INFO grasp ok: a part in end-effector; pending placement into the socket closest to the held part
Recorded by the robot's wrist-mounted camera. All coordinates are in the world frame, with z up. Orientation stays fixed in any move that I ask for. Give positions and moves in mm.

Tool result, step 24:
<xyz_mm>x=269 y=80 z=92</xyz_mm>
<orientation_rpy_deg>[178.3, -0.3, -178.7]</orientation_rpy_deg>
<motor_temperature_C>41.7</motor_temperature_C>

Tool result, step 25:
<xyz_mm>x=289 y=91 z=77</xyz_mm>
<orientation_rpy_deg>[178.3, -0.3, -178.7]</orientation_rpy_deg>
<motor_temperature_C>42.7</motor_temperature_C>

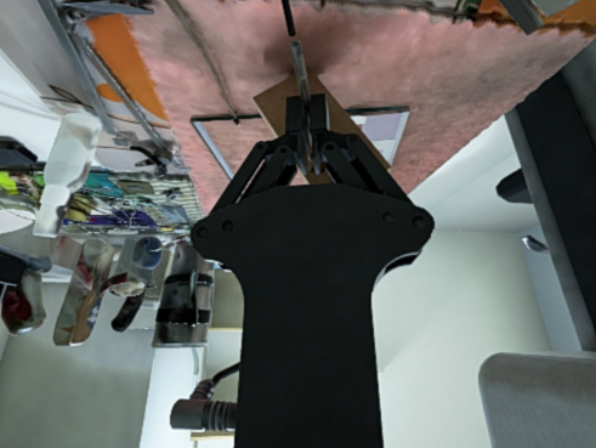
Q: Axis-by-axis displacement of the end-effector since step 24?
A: x=20 y=11 z=-15
